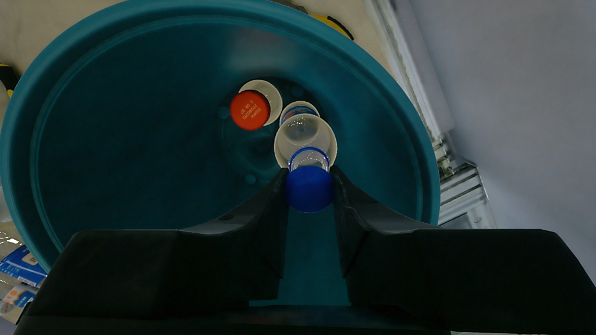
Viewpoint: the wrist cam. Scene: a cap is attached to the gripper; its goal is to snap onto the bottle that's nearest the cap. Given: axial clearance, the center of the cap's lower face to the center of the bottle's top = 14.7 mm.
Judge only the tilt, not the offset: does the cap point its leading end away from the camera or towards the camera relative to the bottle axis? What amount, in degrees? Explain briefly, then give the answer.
If it were straight, the cap would be seen about 27° from end-on
It's seen about 44° from end-on
Its tail end leans 44 - 27 = 17° away from the camera, so its leading end points towards the camera
So: 17° towards
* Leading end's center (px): (309, 183)
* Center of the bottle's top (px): (310, 173)
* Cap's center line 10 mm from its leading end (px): (309, 195)
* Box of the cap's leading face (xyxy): [285, 165, 332, 199]
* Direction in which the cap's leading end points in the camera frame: [0.02, -0.63, 0.77]
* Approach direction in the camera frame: [-0.03, -0.38, 0.92]
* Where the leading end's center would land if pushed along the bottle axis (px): (307, 174)
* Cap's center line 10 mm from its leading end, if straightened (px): (310, 191)
